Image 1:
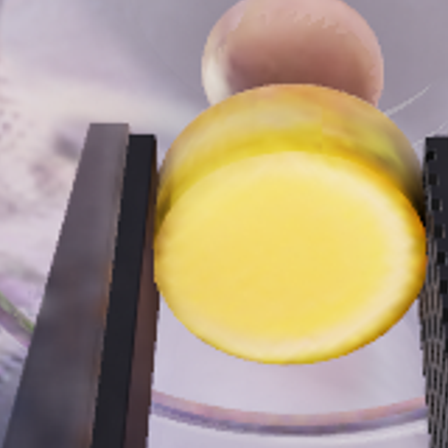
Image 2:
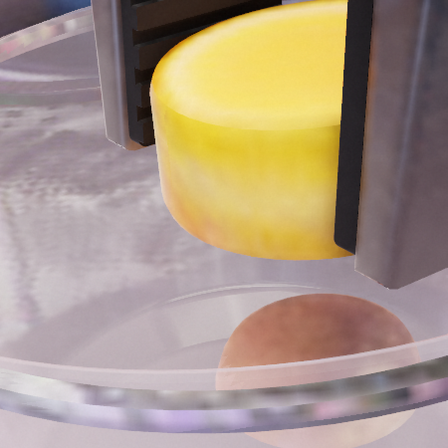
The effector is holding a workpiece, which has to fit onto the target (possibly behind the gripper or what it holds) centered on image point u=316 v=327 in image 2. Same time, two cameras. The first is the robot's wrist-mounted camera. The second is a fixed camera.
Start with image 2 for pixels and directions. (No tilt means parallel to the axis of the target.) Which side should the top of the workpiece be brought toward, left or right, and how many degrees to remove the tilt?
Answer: Right, 2°
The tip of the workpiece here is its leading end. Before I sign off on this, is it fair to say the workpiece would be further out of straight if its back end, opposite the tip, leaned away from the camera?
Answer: No
